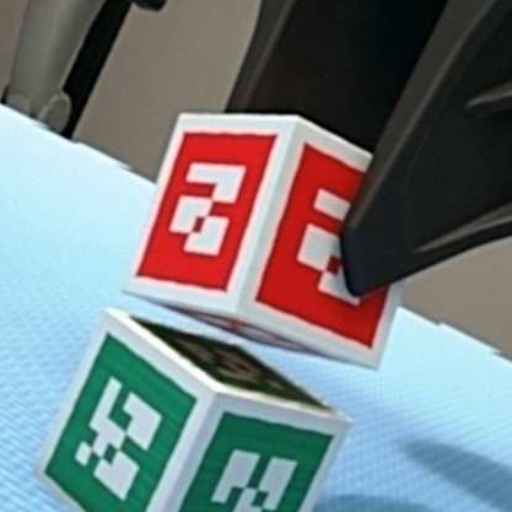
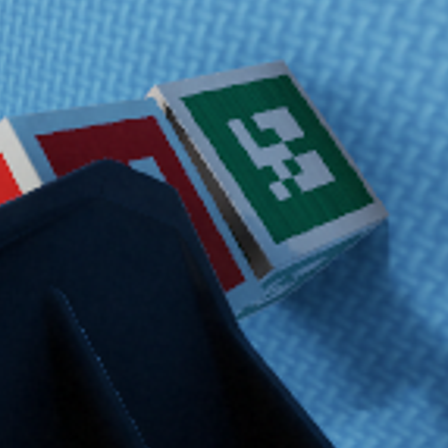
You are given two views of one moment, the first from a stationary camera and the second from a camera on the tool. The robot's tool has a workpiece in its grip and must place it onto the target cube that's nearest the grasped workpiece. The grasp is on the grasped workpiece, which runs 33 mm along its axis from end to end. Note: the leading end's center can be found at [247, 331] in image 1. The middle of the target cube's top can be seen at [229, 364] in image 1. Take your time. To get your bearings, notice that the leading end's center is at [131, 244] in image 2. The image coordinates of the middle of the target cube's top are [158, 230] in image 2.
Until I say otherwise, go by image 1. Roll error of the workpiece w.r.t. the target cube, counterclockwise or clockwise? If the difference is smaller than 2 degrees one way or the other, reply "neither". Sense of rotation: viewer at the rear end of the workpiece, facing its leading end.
clockwise
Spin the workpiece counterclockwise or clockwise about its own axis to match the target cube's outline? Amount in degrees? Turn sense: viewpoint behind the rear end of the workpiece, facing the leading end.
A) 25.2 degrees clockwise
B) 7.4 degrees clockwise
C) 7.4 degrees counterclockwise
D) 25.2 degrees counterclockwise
C
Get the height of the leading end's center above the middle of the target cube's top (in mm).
6.2 mm
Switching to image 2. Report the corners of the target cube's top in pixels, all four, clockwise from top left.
[153, 83], [275, 269], [161, 361], [64, 200]
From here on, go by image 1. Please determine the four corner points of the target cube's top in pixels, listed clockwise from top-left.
[104, 306], [239, 342], [355, 421], [217, 390]
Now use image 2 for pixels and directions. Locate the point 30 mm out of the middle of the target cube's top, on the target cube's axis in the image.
[1, 287]
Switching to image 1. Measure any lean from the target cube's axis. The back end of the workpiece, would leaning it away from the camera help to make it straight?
No
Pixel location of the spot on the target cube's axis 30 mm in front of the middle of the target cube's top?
[303, 202]
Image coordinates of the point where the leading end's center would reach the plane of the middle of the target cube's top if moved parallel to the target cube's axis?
[232, 364]
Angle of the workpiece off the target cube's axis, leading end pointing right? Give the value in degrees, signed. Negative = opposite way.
6.8
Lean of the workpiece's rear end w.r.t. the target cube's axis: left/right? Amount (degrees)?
left, 6.8 degrees
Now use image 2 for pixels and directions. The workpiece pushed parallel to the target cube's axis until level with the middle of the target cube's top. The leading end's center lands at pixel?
[160, 234]
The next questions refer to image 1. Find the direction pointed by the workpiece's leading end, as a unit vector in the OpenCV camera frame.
[-0.30, 0.94, -0.17]
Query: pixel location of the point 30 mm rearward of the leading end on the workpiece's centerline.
[301, 165]
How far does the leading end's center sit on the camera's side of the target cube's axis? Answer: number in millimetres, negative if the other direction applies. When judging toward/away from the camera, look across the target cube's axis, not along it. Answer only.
-0.5
